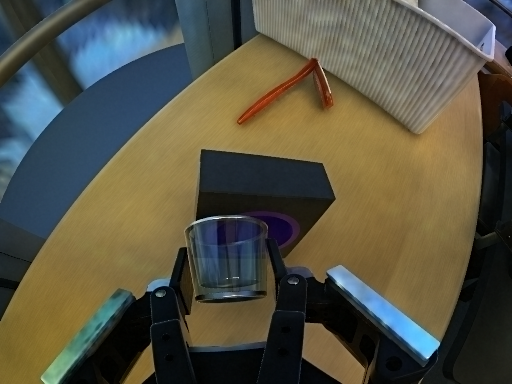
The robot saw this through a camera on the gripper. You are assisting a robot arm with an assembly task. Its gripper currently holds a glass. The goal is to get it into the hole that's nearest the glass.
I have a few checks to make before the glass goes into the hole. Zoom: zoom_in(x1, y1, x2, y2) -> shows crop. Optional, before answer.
zoom_in(70, 120, 320, 370)
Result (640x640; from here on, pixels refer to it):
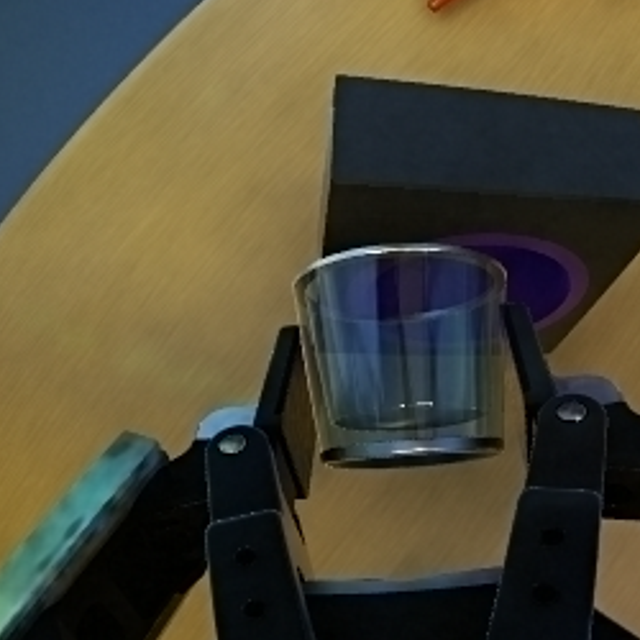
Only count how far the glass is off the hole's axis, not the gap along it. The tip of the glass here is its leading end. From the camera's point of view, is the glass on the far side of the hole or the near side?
The near side
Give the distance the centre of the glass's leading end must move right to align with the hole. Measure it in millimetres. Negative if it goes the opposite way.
+16.3
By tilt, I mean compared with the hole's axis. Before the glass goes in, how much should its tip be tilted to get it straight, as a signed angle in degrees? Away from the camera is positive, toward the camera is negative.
+8°
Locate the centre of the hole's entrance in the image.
[467, 300]
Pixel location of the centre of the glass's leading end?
[399, 286]
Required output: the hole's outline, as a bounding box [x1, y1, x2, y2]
[362, 245, 570, 342]
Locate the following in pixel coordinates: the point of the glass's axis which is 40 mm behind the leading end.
[413, 460]
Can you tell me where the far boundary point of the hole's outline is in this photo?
[467, 341]
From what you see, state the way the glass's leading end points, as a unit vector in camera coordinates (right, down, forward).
[-0.11, -0.87, 0.48]
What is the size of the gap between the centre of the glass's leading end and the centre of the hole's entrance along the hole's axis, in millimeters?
4.9 mm
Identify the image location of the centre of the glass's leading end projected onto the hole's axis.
[469, 317]
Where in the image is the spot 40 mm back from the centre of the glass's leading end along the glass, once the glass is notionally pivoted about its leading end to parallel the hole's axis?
[411, 456]
